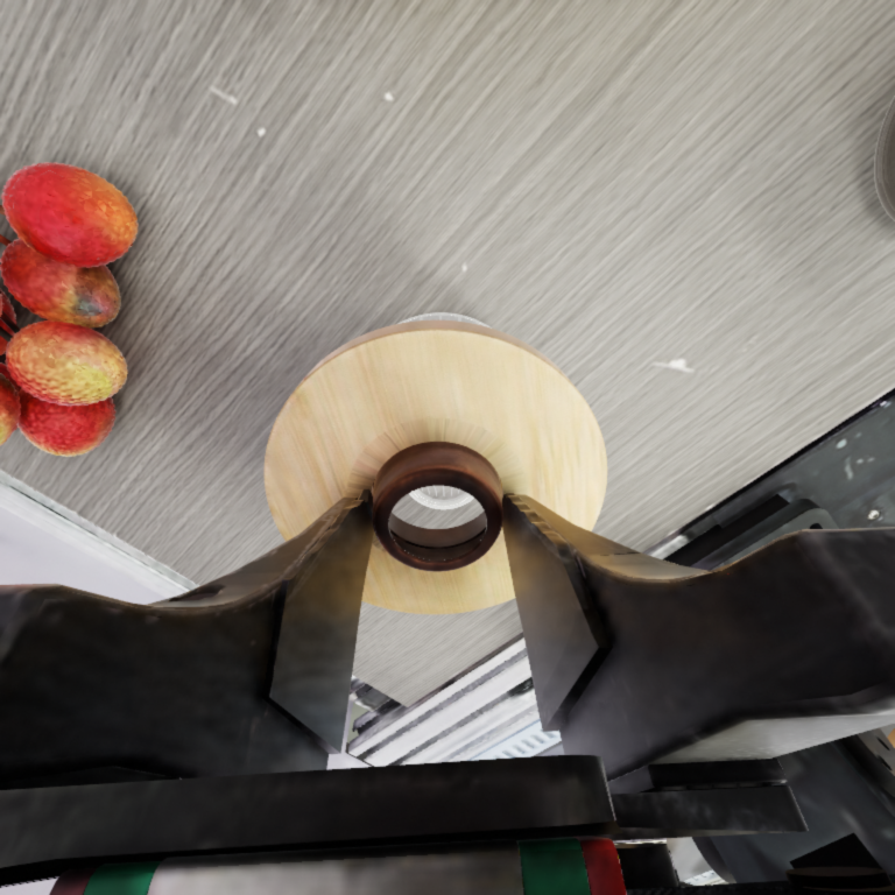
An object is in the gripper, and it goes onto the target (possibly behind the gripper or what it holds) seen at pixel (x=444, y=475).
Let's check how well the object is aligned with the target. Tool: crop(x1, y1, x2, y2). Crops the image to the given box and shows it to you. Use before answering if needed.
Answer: crop(240, 200, 690, 650)
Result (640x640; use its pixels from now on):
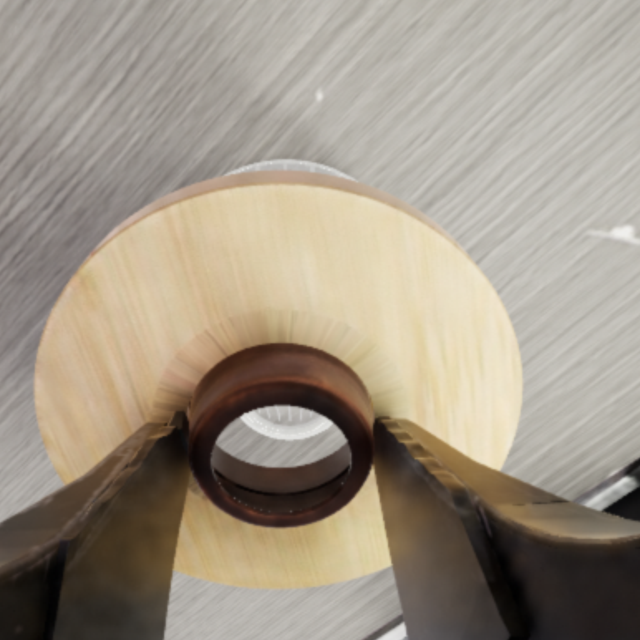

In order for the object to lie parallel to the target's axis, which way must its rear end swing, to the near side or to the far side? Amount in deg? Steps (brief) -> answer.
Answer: Leading end at [280, 398]
20 mm back along its center line: [281, 444]
If it were straight, that would be at [281, 441]
The difference has a component of 2.6 px to the far side
At about 3.45 px/mm, that's 2.6 / 3.45 = 0.8 mm
Its rear end leans asin(0.8 / 20) = 2° that way, so its leading end points to the near side
So: near side, 2°

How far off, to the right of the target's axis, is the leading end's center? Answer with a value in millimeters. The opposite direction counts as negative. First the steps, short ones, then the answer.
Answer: Leading end at [280, 398], target at [290, 391]
Gap along the axis ≈ 3.9 mm
Pushed straight on, it lands at [280, 391]
Its miss has a component of 9.7 px left
Scale that way ≈ 3.65 px/mm
Offset = 9.7 / 3.65 = 2.7 mm
So: -2.7
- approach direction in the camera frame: [-0.03, -0.45, 0.89]
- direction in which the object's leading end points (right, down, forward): [-0.03, -0.48, 0.88]
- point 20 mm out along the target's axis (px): [292, 432]
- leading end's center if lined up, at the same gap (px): [290, 398]
